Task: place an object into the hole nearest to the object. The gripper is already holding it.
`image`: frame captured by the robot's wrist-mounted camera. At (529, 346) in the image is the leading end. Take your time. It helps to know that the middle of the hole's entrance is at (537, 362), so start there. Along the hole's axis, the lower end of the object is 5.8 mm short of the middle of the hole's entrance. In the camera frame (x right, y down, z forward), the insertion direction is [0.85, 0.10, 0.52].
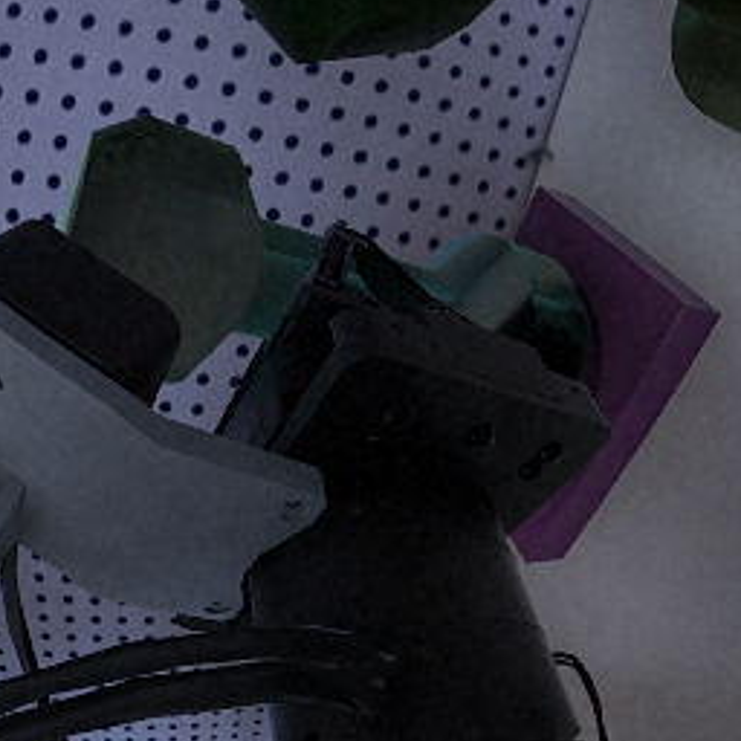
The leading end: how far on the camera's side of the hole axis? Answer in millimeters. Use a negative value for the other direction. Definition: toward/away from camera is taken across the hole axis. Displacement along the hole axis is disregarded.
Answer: 0
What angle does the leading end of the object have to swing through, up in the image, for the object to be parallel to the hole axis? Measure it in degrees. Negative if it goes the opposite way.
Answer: 4.8
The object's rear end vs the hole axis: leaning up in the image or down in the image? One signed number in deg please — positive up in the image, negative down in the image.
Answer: 4.8
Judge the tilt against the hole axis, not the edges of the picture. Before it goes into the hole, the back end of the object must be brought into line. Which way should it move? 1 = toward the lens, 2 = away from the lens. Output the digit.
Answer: 2
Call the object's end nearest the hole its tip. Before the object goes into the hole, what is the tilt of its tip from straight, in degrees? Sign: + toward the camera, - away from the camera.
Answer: -9.0°
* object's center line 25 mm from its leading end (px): (487, 335)
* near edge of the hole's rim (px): (601, 371)
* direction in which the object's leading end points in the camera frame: [0.75, 0.17, 0.64]
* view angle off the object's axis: 43.2 degrees
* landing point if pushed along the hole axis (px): (539, 348)
